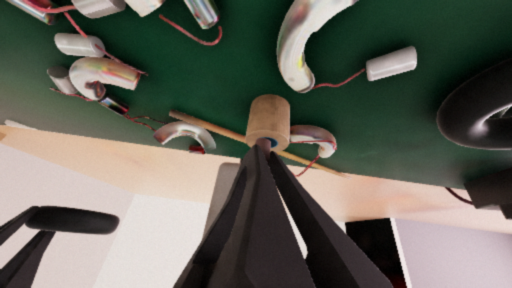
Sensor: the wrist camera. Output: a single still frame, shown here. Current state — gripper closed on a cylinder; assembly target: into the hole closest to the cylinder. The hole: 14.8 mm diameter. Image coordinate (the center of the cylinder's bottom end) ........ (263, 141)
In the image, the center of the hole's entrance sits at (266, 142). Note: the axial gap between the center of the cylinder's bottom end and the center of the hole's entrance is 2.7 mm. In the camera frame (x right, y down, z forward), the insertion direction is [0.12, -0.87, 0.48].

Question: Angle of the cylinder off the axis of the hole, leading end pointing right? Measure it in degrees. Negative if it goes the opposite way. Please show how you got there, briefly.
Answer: Leading end at (263, 141)
10 mm back along its center line: (261, 154)
If it were straight, that would be at (261, 155)
The difference has a component of 0.5 px left
At about 1.54 px/mm, that's 0.5 / 1.54 = 0.3 mm
Its tail end leans asin(0.3 / 10) = 2° that way, so its leading end points right
=> 2
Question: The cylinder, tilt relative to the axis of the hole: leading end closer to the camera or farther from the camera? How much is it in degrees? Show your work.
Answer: If it were straight, the cylinder would be seen about 60° from end-on
It's seen about 56° from end-on
Its tail end leans 60 - 56 = 4° closer to the camera, so its leading end points farther from the camera
=> Farther, 4°
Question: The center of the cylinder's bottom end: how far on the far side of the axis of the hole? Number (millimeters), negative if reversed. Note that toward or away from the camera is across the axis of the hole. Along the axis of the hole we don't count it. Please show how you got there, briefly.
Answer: Leading end at (263, 141), hole at (266, 142)
Gap along the axis ≈ 2.7 mm
Pushed straight in, it lands at (263, 138)
Its miss has a component of 4.2 px closer to the camera
Scale that way ≈ 0.71 px/mm
Offset = 4.2 / 0.71 = 5.9 mm
=> -5.9
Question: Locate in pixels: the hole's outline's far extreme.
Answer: (266, 147)
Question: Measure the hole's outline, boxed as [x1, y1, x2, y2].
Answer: [256, 137, 277, 147]
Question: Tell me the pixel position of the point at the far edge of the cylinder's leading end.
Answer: (262, 146)
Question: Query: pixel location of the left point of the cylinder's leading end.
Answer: (255, 140)
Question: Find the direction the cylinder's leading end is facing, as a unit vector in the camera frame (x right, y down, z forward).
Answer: [0.15, -0.82, 0.55]
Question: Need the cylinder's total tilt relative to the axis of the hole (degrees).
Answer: 5°
